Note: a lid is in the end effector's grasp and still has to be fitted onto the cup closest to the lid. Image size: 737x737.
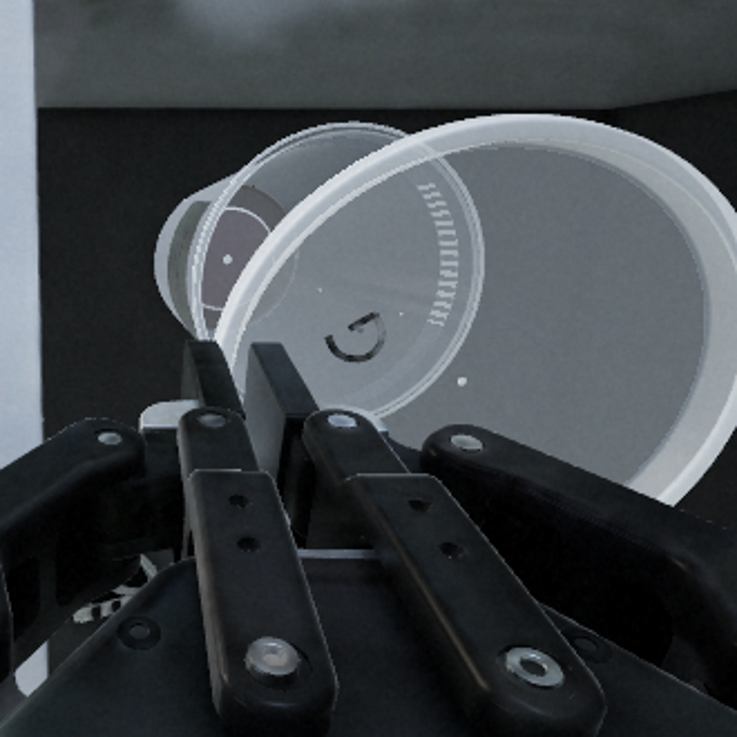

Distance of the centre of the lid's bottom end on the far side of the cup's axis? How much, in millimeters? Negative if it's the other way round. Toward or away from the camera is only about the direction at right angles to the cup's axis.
-20.9

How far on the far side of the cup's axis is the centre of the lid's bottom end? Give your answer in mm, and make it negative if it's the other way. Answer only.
-20.9

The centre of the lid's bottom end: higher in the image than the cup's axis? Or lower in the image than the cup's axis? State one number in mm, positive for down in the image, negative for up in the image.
17.1

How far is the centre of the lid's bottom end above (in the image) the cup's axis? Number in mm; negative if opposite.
-17.1

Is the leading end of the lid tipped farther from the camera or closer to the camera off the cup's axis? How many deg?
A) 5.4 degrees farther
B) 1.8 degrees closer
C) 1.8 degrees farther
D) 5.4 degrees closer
A
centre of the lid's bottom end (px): [461, 379]
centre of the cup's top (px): [341, 283]
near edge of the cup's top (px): [198, 243]
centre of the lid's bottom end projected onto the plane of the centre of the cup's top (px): [276, 313]
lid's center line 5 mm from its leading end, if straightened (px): [474, 384]
